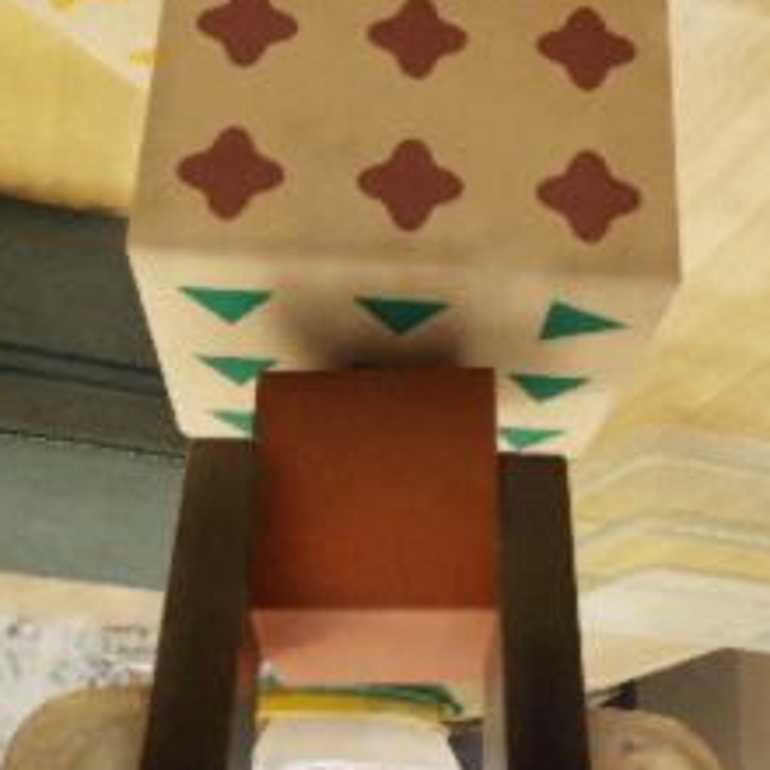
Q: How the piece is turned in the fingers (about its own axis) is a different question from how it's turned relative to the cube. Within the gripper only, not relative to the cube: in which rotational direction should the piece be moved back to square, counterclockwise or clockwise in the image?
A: Clockwise

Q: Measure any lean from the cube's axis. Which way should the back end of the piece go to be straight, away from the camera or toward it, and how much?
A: Away from the camera, 6 degrees.

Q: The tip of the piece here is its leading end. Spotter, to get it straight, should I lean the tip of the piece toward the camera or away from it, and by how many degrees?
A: Toward the camera, 6°

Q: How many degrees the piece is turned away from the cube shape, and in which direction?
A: 8° counterclockwise
